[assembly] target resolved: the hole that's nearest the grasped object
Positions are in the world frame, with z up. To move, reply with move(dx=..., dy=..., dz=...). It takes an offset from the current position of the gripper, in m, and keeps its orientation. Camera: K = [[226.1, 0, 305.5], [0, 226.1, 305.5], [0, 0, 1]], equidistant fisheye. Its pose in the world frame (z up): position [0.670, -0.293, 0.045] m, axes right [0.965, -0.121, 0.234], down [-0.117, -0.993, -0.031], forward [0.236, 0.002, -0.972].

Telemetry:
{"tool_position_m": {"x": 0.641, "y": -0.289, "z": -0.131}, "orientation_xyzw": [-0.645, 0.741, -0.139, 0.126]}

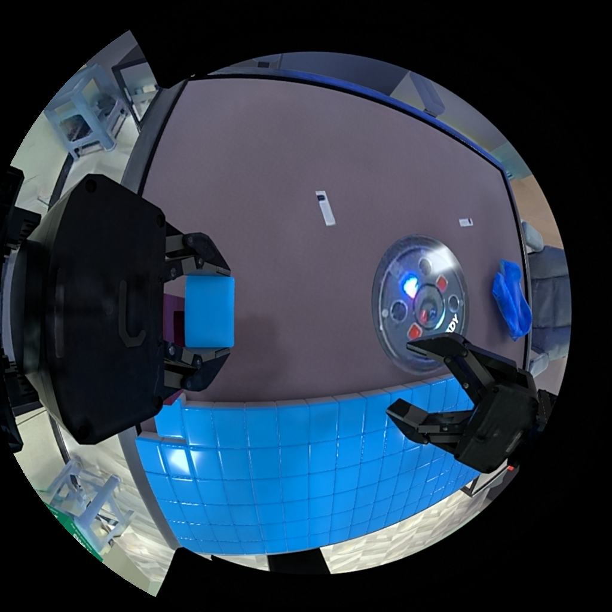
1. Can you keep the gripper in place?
move(dx=0.000, dy=0.000, dz=0.000)
